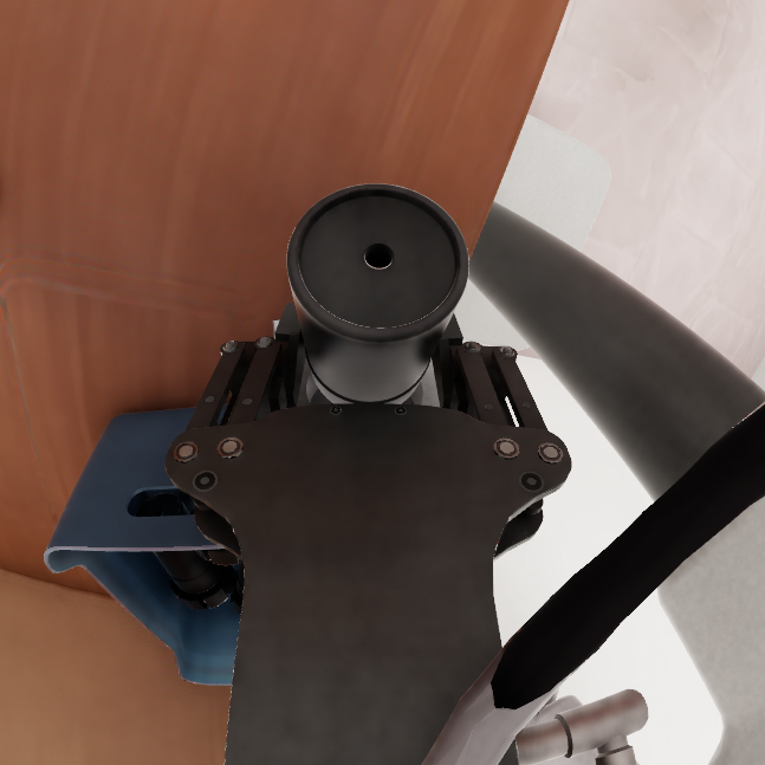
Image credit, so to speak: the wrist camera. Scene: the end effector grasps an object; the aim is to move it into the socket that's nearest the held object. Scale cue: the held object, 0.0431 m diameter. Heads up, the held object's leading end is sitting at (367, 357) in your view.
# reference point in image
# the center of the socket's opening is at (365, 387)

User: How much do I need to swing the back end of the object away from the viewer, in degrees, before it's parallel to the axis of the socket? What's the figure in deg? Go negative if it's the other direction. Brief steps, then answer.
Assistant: If it were straight, the object would be seen about 44° from end-on
It's seen about 18° from end-on
Its back end leans 44 - 18 = 26° toward the viewer, so its leading end points away from the viewer
Answer: 26
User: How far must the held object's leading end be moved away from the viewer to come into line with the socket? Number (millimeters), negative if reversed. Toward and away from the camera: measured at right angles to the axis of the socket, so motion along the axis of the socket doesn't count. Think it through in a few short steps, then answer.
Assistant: Leading end at (367, 357), socket at (365, 387)
Gap along the axis ≈ 9.3 mm
Pushed straight in, it lands at (365, 374)
Its miss has a component of 13.2 px away from the viewer
Scale that way ≈ 1.96 px/mm
Offset = 13.2 / 1.96 = 6.7 mm
Answer: -6.7
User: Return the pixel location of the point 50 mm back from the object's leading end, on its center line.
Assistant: (373, 301)
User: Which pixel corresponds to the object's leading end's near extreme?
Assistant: (361, 414)
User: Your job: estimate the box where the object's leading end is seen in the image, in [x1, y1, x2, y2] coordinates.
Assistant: [310, 305, 424, 414]
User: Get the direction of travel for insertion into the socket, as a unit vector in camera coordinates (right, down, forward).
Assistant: [-0.10, 0.69, 0.71]
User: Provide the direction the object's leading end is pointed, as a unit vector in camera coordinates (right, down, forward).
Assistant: [-0.08, 0.30, 0.95]
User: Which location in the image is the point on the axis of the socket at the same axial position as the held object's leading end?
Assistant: (366, 371)
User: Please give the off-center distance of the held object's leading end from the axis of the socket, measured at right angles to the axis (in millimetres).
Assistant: 6.7 mm
